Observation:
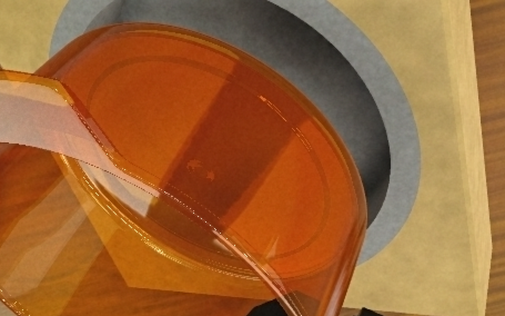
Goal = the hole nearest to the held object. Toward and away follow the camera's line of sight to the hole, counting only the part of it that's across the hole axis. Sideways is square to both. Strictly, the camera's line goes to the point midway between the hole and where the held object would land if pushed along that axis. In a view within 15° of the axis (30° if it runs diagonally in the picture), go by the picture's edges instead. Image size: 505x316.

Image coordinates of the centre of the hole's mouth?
[220, 145]
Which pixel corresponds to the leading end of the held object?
[202, 169]
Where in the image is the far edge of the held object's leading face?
[156, 239]
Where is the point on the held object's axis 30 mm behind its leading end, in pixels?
[136, 268]
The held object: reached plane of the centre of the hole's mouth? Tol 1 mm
No
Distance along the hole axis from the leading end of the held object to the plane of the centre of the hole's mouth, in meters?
0.0159 m
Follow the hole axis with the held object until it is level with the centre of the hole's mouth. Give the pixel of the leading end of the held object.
[227, 130]
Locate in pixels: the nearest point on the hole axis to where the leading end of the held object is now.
[194, 184]
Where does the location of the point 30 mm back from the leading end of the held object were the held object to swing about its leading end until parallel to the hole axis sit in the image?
[141, 262]
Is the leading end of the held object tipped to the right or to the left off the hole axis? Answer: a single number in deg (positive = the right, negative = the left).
0
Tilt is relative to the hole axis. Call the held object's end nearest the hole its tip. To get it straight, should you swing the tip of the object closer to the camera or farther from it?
farther
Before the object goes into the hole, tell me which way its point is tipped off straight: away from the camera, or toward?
Toward
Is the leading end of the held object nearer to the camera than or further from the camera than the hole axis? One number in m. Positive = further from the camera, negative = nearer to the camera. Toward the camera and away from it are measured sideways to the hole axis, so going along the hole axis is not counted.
-0.0058
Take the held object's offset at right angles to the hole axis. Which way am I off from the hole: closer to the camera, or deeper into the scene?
Closer to the camera.
